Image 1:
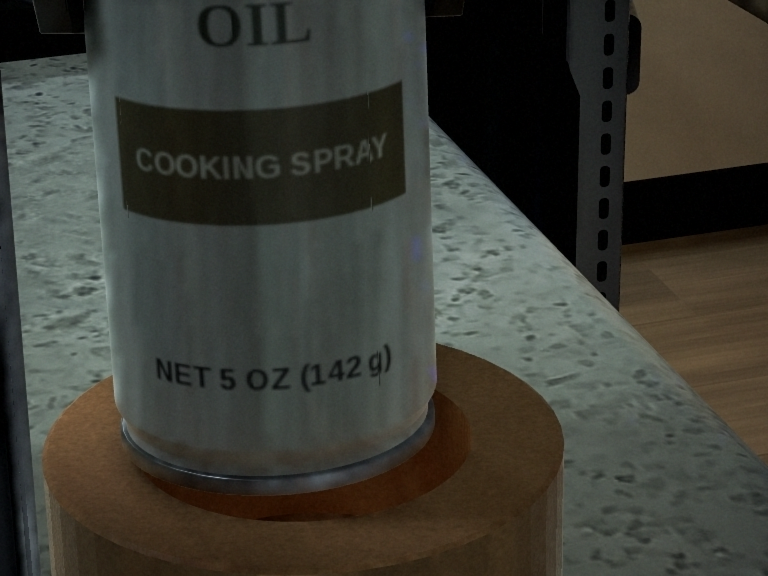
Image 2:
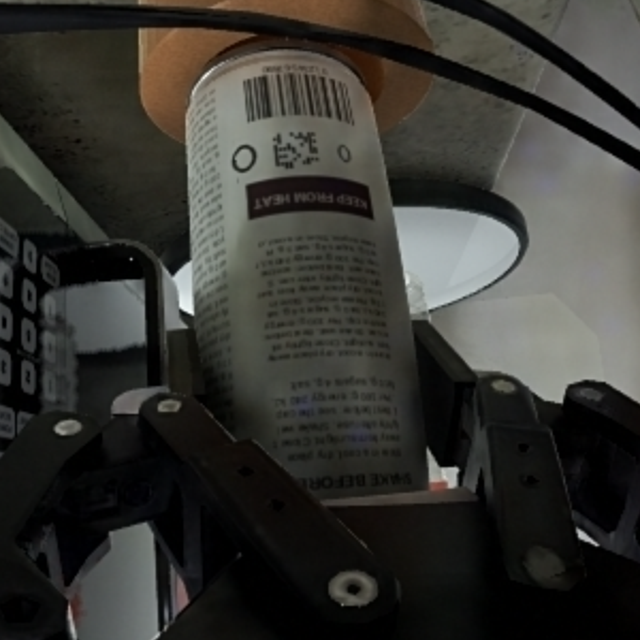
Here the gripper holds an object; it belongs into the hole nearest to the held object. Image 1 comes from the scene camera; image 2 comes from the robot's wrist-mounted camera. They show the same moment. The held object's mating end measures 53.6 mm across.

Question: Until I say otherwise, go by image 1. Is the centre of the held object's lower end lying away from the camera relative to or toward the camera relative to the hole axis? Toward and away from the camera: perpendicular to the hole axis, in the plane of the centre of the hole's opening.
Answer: toward

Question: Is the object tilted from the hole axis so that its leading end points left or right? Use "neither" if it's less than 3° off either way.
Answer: neither

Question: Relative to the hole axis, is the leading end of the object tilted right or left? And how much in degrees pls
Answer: 1° right

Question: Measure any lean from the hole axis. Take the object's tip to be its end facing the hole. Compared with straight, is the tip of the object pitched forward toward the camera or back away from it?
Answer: The tip is pitched forward toward the camera.

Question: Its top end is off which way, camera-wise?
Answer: Away from the camera.

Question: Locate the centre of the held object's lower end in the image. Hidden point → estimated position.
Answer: [278, 429]

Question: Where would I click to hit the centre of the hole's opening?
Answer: [303, 437]

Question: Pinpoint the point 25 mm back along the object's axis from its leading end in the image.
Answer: [270, 289]

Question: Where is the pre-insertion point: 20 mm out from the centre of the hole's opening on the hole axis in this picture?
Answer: [299, 330]

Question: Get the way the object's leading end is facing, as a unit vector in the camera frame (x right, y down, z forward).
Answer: [0.04, 0.93, 0.36]

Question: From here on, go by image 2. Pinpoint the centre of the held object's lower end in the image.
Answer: [276, 98]

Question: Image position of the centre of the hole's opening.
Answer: [290, 89]

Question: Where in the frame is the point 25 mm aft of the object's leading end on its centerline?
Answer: [285, 170]

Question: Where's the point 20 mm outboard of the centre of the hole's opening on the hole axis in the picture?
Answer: [298, 148]

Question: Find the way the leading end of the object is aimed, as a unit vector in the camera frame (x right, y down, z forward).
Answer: [-0.03, -0.94, 0.33]

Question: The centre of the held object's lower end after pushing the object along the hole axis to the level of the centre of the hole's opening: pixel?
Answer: [275, 91]

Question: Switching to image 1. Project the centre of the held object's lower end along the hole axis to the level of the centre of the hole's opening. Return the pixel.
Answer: [278, 441]
